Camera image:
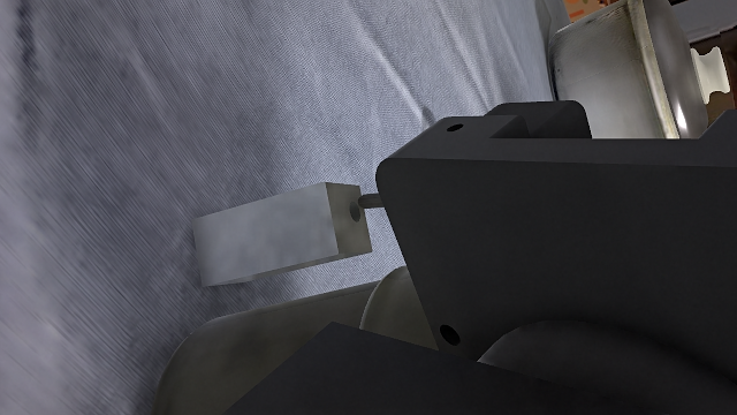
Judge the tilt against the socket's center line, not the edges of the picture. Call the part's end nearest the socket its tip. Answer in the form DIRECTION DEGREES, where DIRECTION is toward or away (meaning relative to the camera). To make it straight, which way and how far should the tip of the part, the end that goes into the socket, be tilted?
toward 8.9
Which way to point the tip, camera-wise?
Toward the camera.
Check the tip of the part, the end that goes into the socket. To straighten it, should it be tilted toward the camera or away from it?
Toward the camera
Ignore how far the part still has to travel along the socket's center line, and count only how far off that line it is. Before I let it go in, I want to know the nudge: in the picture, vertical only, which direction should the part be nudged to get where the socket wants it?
Down
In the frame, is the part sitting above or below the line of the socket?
Above
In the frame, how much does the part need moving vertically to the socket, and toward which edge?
2.4 mm, toward the bottom edge
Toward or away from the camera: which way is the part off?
Away from the camera
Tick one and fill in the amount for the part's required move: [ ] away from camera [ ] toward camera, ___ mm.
Toward camera, 3.4 mm
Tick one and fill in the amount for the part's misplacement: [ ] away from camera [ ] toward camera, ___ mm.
Away from camera, 3.4 mm
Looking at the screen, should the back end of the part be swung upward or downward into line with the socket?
upward
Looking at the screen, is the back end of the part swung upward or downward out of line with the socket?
downward
